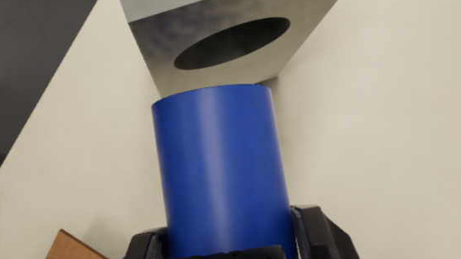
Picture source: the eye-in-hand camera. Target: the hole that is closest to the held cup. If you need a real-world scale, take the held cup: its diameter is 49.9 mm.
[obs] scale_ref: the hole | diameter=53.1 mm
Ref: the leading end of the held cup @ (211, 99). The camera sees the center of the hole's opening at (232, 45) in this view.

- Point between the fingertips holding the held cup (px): (231, 221)
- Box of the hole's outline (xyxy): [173, 17, 290, 69]
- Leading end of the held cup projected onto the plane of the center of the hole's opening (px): (195, 56)
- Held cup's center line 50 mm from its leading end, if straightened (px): (252, 213)
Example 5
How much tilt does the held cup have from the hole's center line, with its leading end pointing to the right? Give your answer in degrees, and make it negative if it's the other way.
11
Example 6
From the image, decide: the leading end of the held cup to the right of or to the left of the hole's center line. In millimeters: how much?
Left, 16 mm
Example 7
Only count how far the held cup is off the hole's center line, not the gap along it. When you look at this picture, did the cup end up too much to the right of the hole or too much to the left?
left
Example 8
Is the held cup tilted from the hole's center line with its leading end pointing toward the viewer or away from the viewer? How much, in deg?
Away, 3 deg
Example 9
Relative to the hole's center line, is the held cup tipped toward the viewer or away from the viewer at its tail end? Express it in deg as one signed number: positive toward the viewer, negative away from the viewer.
3
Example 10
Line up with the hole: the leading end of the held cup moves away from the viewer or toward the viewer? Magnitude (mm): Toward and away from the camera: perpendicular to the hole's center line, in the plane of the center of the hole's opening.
Away, 4 mm
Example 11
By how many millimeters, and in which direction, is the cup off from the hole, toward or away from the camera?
4 mm toward the camera
